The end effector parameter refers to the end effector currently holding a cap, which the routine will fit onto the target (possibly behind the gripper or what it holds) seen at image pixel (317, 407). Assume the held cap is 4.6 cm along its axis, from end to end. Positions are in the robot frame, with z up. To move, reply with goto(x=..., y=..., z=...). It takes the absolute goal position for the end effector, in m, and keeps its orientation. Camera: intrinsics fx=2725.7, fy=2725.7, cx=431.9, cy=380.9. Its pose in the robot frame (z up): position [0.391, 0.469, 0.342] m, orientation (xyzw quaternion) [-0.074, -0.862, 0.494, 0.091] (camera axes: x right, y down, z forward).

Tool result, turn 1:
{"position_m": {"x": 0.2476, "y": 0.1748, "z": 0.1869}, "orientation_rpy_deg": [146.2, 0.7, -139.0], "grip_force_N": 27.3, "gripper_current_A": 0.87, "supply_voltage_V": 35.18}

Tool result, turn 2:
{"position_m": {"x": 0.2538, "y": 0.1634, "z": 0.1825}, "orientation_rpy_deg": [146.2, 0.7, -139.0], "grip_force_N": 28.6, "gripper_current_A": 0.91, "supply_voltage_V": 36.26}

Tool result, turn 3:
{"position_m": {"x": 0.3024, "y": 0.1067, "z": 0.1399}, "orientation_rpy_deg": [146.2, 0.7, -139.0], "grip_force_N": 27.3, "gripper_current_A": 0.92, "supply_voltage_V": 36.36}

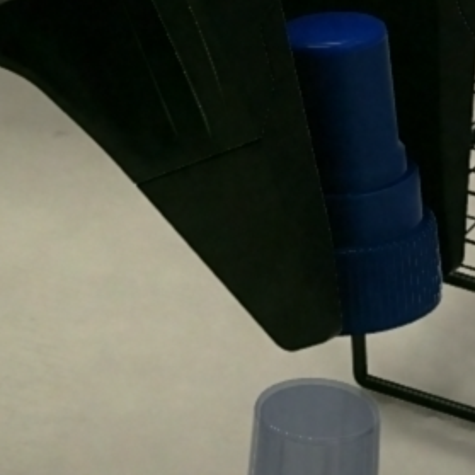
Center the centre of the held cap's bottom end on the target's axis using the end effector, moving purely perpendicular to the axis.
goto(x=0.3067, y=0.1054, z=0.1399)

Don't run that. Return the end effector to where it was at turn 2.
goto(x=0.2538, y=0.1634, z=0.1825)

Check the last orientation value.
[146.2, 0.7, -139.0]

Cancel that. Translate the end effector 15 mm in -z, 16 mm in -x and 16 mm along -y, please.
goto(x=0.2864, y=0.0907, z=0.1249)
